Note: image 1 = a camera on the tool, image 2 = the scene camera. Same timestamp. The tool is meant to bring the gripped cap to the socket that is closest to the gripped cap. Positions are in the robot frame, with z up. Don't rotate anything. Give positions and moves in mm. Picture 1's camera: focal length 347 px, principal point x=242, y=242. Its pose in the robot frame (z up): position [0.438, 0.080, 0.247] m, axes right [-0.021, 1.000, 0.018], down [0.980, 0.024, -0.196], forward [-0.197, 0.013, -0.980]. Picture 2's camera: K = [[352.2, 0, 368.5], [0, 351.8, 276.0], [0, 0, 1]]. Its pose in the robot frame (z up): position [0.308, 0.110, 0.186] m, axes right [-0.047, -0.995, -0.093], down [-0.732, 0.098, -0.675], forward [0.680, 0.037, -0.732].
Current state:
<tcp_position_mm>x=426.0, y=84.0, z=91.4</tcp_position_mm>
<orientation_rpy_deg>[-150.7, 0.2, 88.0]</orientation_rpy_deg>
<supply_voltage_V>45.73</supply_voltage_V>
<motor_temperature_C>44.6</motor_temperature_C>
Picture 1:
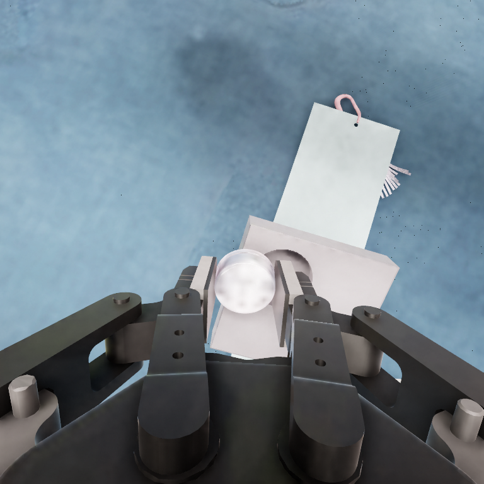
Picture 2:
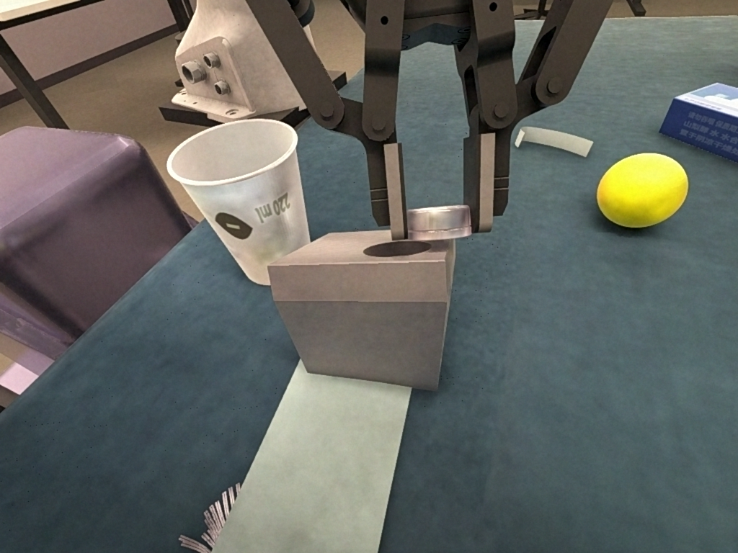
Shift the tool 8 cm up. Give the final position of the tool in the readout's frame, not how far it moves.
x=426.0, y=84.0, z=171.4
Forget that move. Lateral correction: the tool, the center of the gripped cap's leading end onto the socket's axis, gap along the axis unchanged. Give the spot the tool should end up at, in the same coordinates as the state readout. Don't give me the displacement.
x=428.8, y=101.6, z=89.9
